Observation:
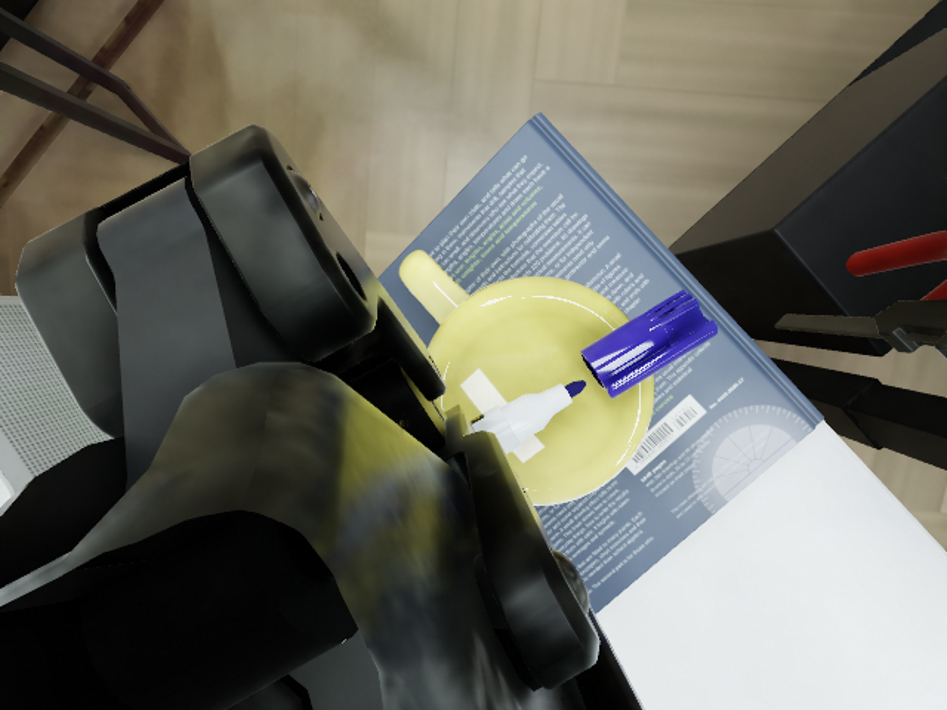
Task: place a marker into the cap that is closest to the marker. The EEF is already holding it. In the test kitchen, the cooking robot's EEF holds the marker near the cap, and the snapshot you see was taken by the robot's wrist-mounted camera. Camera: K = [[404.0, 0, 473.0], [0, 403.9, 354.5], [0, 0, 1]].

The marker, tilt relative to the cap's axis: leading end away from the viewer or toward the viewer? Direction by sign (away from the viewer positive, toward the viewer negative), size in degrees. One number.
9
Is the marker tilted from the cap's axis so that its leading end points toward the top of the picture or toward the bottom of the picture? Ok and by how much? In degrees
down, 2°
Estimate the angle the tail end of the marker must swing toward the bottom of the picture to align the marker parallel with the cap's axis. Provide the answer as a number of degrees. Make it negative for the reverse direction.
2
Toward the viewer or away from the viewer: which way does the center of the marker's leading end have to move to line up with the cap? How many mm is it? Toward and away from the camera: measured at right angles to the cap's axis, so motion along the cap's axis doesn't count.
Unclear from this view: probably between 10.0 mm toward and 11.0 mm away. I'd look again from closer, or from another side.
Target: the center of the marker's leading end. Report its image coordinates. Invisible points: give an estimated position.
x=586, y=382
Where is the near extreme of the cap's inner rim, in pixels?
x=593, y=369
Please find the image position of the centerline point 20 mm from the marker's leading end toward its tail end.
x=532, y=412
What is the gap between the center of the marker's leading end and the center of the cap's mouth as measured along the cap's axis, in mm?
4.0 mm
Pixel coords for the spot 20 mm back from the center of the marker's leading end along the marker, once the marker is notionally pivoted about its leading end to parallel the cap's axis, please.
x=533, y=413
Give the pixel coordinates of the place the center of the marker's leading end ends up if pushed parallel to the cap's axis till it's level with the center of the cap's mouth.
x=596, y=375
